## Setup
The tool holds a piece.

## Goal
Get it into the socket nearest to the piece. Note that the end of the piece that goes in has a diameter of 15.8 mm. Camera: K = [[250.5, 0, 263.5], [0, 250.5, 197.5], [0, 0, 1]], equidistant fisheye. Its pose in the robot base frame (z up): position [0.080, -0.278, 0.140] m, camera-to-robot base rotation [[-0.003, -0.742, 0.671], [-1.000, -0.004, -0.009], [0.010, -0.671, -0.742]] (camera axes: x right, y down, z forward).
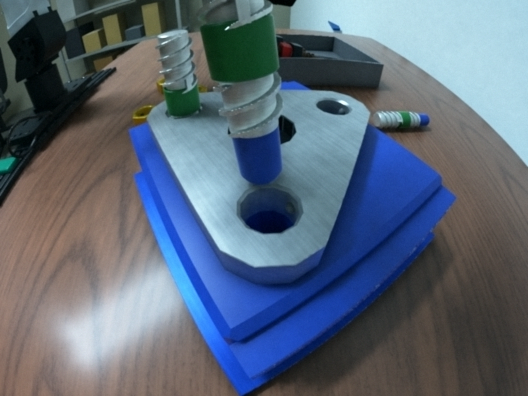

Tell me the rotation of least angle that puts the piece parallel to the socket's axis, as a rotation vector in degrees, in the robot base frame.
[8, -4, 0]
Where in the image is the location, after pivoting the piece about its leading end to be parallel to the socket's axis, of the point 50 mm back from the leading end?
(263, 35)
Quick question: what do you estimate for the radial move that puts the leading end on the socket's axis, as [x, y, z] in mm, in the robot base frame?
[-12.3, -2.7, 0.0]
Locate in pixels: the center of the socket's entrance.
(269, 206)
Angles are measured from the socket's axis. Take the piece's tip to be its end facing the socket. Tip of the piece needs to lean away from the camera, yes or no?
Yes
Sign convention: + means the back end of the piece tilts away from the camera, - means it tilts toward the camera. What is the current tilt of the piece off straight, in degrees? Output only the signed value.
+3
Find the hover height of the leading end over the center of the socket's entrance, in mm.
4 mm
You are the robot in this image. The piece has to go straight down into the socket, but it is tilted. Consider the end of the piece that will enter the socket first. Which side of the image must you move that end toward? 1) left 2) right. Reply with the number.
1
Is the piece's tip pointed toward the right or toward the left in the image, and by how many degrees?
Toward the right, 8°
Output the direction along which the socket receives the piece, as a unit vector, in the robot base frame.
[0.00, 0.00, -1.00]
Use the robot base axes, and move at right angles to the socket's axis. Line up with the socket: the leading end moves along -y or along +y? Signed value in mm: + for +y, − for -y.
-3
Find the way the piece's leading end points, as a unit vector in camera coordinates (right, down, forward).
[0.12, 0.71, 0.69]
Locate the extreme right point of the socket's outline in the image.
(301, 207)
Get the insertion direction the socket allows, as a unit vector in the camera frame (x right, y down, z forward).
[-0.01, 0.67, 0.74]
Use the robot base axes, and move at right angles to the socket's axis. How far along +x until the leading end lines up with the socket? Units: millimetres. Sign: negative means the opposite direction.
-12
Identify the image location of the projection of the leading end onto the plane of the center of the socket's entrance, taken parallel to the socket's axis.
(262, 182)
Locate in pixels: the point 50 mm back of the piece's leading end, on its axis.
(238, 35)
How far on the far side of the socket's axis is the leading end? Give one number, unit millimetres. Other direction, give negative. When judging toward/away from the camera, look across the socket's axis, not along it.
12
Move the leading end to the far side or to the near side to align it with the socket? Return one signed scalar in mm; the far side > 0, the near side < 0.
-12
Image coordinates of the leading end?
(262, 173)
